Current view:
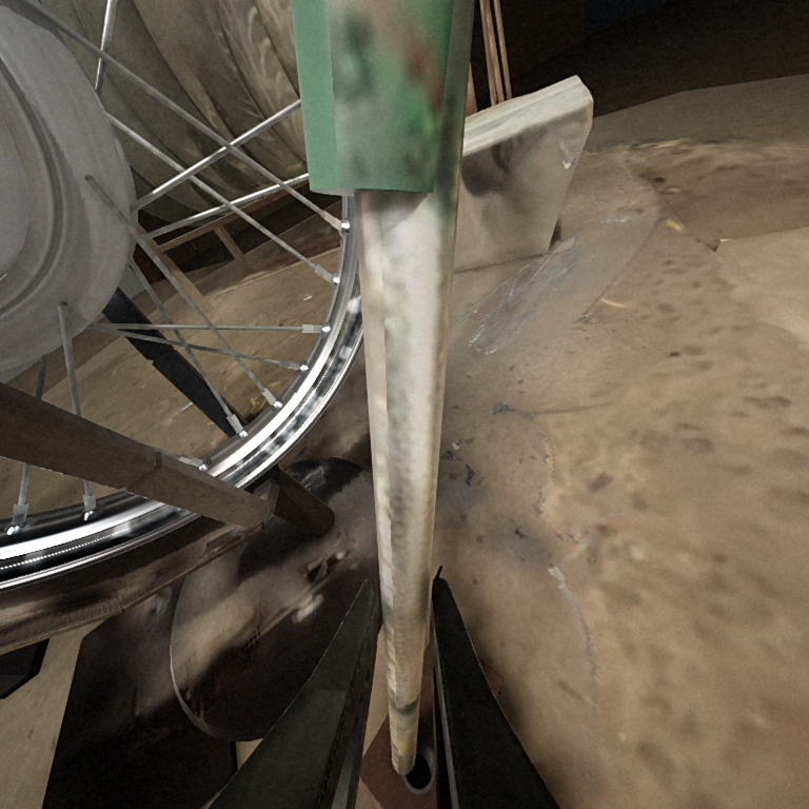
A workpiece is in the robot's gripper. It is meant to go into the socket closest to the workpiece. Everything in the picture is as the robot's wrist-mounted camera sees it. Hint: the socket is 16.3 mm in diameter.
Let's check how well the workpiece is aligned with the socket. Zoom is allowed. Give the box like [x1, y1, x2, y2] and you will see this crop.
[350, 699, 460, 809]
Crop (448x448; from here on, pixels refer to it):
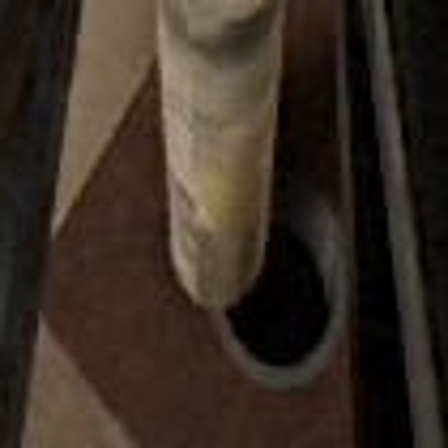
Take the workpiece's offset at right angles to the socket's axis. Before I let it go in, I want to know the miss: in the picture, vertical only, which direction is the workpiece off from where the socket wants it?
Up
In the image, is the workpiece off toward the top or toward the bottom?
Top
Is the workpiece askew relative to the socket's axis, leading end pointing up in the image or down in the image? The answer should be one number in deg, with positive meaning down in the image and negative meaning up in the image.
+1
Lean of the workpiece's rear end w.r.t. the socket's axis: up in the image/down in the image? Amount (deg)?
Up, 1°
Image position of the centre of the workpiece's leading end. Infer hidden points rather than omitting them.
(219, 234)
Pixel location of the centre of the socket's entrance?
(277, 272)
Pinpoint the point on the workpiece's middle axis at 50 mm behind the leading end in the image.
(221, 123)
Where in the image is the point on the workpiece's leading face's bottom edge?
(218, 310)
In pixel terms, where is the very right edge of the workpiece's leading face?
(266, 234)
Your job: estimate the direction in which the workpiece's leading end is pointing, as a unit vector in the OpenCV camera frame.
[-0.01, 0.86, 0.51]
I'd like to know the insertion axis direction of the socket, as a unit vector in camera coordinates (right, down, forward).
[-0.01, 0.85, 0.52]
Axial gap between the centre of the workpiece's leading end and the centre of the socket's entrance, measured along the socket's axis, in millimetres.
Unclear when looking along the axis: probably 0 to 5 mm. A side view would settle it.
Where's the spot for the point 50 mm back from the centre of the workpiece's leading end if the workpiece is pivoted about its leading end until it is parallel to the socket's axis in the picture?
(223, 130)
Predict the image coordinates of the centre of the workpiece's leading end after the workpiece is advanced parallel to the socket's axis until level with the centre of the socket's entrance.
(218, 237)
